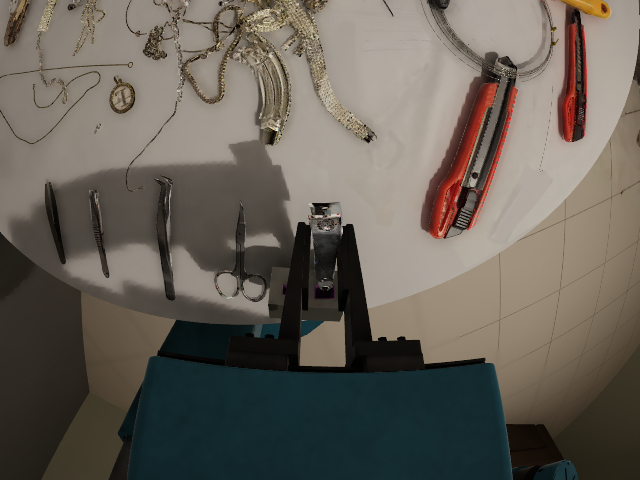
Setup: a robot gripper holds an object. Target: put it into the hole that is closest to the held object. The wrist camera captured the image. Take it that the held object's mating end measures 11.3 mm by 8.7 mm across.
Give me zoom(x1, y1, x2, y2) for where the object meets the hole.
zoom(280, 240, 380, 340)
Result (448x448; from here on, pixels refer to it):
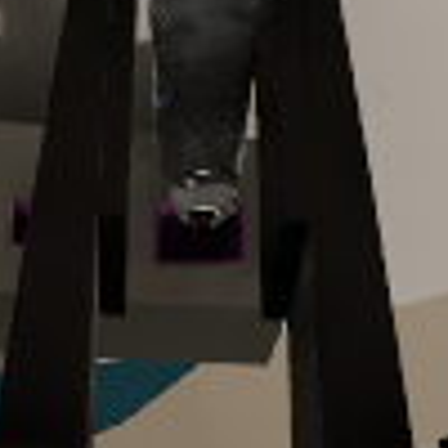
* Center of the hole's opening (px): (200, 233)
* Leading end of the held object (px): (202, 208)
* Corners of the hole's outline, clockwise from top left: (158, 201), (241, 206), (243, 265), (157, 261)
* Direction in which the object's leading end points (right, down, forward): [0.00, 0.64, 0.77]
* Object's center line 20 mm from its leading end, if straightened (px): (218, 139)
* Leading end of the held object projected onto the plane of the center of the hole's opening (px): (200, 217)

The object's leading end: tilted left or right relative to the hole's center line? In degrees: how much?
5.7° right

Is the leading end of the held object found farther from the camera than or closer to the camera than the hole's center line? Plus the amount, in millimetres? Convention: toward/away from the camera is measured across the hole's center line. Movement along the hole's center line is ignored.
2.8 mm farther
